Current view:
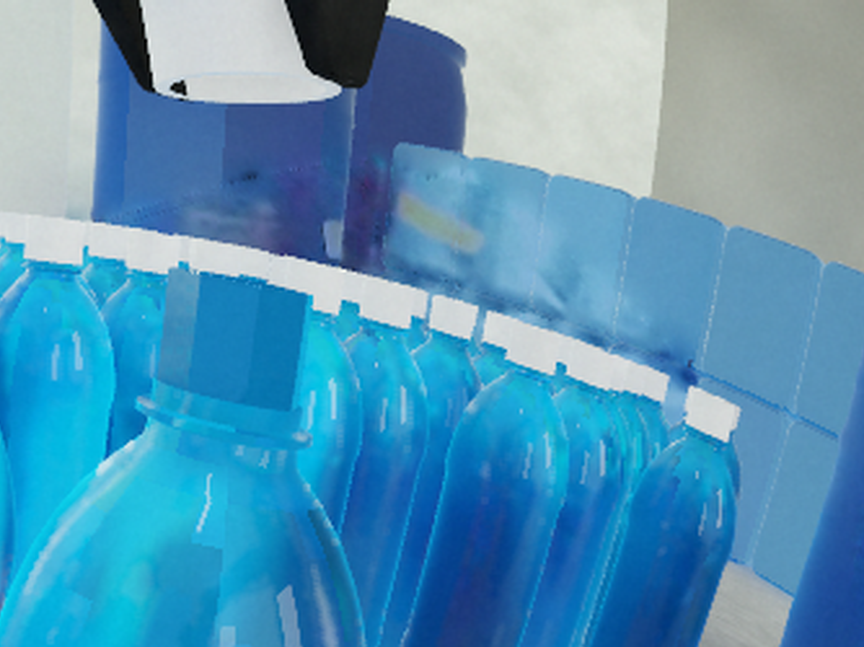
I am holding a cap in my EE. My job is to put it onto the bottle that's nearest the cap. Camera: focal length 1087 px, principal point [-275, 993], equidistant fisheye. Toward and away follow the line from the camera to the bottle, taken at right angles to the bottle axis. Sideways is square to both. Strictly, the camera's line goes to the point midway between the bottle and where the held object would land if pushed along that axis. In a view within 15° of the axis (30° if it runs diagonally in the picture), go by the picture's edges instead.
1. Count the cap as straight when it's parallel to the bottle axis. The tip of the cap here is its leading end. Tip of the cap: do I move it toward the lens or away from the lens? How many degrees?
Away from the lens, 3°
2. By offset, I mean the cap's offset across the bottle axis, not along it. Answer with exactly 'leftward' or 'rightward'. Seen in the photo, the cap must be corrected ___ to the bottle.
rightward
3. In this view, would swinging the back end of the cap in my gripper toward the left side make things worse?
Yes
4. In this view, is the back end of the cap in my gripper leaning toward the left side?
Yes
